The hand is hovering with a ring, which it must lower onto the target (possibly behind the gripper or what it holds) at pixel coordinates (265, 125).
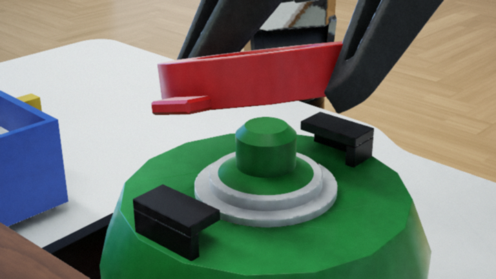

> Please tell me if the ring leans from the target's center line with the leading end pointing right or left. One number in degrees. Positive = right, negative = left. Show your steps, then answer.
Leading end at (263, 95)
10 mm back along its center line: (259, 64)
If it were straight, that would be at (263, 65)
The difference has a component of 3.6 px left
At about 3.19 px/mm, that's 3.6 / 3.19 = 1.1 mm
Its top leans asin(1.1 / 10) = 6° that way, so its leading end points right
So: 6
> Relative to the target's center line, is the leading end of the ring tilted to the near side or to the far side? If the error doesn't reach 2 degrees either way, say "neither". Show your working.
If it were straight, the ring would be seen about 69° from end-on
It's seen about 85° from end-on
Its top leans 85 - 69 = 16° to the far side, so its leading end points to the near side
So: near side
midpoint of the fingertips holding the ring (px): (253, 95)
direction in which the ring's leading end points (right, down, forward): [0.11, 0.98, 0.14]
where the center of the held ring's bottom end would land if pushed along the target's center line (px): (263, 125)
